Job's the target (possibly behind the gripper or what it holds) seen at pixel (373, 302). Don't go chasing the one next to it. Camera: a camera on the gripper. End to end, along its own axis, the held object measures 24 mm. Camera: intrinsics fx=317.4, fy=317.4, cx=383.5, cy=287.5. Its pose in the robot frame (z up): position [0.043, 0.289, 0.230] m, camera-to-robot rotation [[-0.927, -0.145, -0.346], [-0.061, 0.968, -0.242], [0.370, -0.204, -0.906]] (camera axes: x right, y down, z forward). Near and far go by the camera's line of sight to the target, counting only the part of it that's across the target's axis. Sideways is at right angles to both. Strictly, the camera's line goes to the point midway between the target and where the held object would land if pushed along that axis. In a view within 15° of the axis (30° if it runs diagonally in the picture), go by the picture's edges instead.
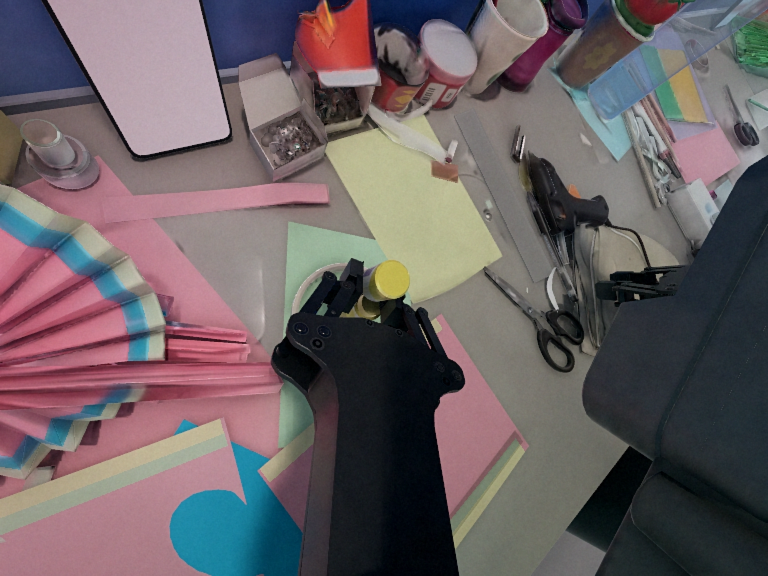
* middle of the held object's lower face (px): (376, 284)
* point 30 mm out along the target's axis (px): (392, 294)
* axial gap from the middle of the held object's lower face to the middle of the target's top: 16.5 mm
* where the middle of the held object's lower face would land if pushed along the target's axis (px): (367, 289)
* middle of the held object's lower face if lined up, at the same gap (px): (383, 298)
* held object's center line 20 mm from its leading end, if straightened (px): (389, 276)
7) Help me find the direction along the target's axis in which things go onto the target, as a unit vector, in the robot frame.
[0.00, 0.00, -1.00]
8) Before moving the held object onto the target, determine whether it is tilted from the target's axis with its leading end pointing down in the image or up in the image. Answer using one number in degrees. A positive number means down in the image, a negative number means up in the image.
-6
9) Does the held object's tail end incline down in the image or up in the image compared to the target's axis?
down
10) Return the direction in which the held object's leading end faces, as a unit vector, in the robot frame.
[0.06, -0.09, -0.99]
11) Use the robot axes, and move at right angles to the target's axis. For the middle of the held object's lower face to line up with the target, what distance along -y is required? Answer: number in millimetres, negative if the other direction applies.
-8.0
